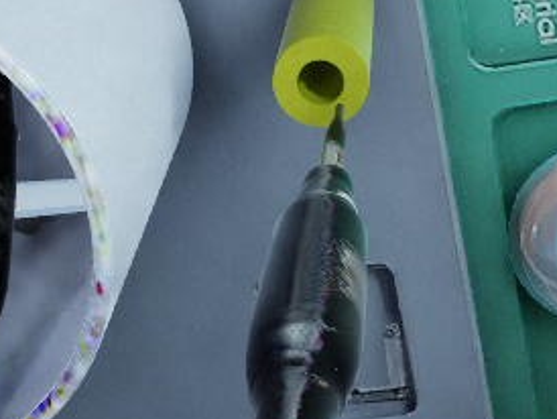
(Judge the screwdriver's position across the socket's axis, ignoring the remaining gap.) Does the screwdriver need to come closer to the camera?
Yes.
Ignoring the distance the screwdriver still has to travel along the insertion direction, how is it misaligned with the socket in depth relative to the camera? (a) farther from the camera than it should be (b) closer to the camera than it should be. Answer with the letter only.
a
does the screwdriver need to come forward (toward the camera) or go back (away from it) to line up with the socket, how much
forward, 2.9 mm
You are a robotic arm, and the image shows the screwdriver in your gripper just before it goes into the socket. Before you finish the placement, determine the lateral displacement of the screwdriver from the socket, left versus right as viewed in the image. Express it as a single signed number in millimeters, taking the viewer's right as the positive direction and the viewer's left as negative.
+3.8 mm
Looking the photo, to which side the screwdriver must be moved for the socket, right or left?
Left
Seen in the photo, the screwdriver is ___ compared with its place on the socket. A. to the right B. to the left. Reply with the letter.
A
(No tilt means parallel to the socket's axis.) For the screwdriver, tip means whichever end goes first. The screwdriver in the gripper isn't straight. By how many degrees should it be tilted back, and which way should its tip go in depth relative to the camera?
2°, tip toward the camera
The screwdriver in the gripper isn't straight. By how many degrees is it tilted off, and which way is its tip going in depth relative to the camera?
2°, tip away from the camera
